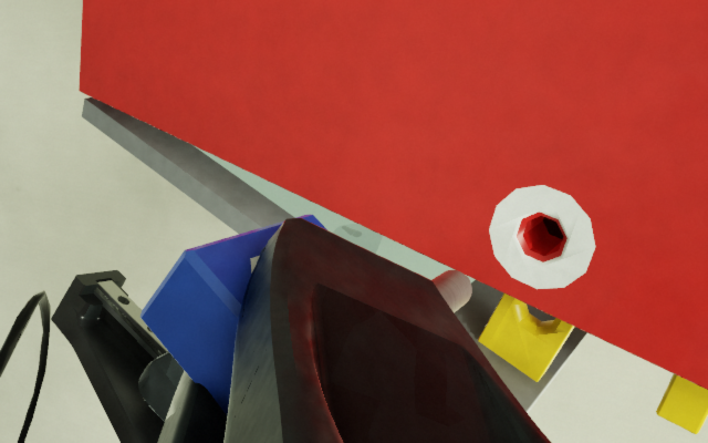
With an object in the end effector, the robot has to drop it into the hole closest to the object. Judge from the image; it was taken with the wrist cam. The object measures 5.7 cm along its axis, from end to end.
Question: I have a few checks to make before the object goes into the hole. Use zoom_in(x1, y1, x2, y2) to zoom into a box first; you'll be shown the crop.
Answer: zoom_in(380, 160, 600, 380)
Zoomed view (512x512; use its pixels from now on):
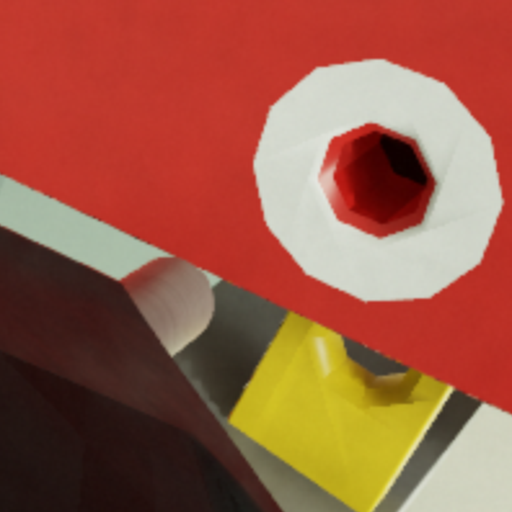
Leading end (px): (195,282)
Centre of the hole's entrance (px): (373,182)
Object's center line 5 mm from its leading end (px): (171,299)
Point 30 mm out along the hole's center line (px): (219,303)
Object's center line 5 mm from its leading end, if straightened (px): (164,305)
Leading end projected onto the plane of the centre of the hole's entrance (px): (322,188)
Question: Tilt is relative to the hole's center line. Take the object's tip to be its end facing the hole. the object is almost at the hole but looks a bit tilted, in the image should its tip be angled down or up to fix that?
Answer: its tip should be angled up.
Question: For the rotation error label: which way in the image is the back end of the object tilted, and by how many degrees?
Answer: Right, 6°
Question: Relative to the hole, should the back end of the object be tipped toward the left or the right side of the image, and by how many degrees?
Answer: Toward the left side, 6 degrees
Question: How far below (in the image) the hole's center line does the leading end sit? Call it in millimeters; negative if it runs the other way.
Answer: 1.3
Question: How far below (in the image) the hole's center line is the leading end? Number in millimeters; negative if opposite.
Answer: 1.3
